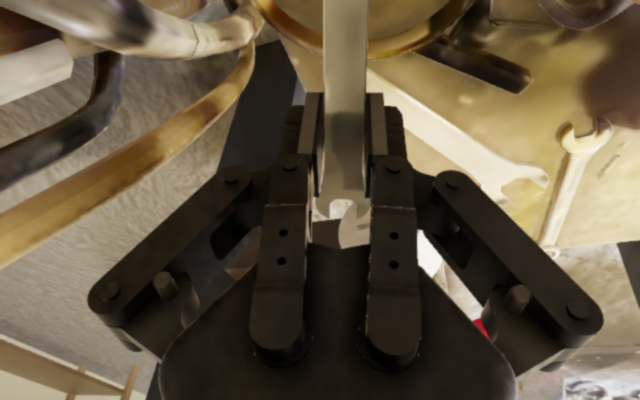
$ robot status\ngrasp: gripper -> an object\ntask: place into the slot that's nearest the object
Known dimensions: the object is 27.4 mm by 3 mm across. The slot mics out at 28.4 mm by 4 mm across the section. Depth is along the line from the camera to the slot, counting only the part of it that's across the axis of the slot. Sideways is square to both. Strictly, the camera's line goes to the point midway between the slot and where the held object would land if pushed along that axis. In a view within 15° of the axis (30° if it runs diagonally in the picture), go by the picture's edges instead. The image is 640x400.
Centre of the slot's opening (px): [378, 222]
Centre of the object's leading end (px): [342, 217]
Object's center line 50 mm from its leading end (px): [343, 142]
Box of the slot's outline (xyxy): [356, 214, 401, 231]
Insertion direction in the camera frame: [0.49, 0.56, 0.67]
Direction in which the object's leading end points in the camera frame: [0.03, 0.66, 0.75]
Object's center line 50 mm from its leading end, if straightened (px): [290, 155]
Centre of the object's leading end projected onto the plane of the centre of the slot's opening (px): [372, 251]

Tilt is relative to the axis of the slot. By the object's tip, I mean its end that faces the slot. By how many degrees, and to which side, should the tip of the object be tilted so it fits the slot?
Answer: 25.0° to the right

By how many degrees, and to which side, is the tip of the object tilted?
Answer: 25.0° to the left

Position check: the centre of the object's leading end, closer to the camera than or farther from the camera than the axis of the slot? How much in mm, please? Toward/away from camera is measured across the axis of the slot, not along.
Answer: Closer, 13.8 mm
